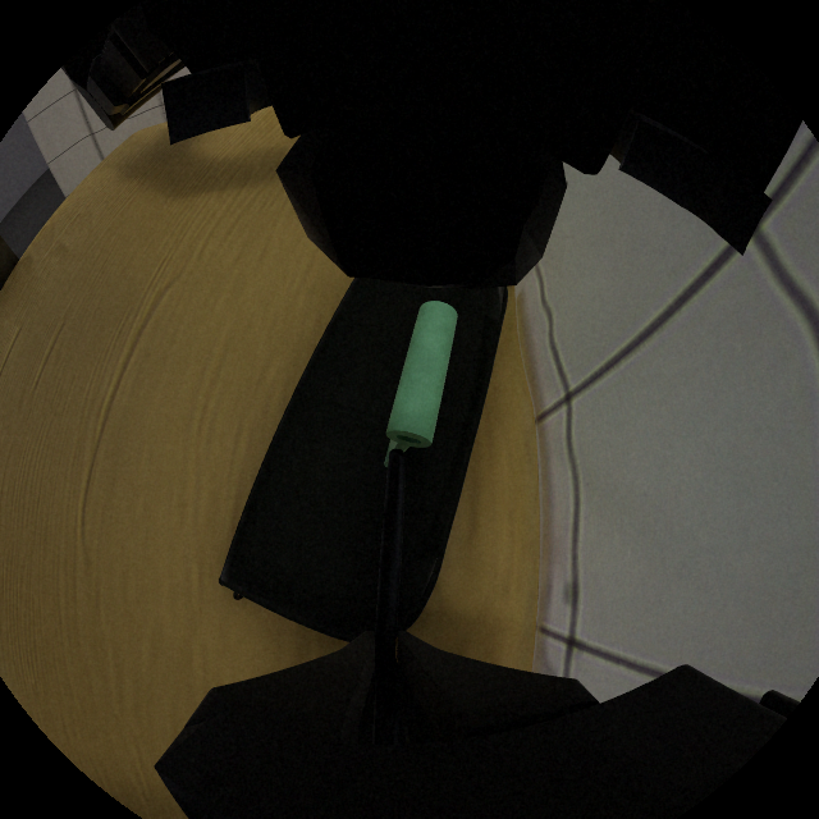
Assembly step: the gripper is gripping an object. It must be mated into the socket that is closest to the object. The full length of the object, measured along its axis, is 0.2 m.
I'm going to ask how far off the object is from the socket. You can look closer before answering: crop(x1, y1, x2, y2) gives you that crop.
crop(320, 400, 470, 550)
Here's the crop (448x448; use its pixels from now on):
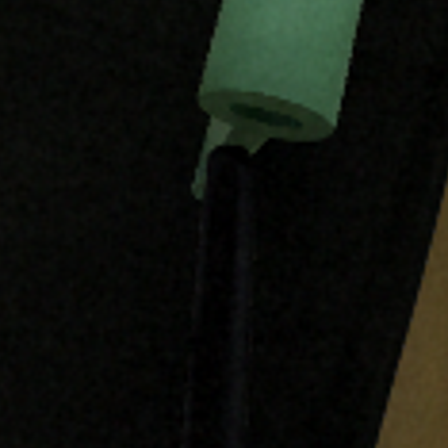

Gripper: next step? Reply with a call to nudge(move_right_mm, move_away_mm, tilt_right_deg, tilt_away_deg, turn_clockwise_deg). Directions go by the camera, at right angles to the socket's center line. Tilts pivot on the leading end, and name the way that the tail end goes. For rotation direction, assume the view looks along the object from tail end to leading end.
nudge(2.5, -2.2, -9, -16, 0)

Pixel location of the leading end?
(231, 144)

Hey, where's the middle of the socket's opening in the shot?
(265, 116)

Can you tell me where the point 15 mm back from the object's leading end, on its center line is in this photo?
(220, 297)

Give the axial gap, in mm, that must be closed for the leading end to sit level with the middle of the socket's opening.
2.8 mm

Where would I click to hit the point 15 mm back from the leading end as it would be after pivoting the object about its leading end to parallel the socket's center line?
(194, 294)

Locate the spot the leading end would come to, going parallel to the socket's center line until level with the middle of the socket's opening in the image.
(238, 116)

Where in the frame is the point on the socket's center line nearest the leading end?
(258, 144)
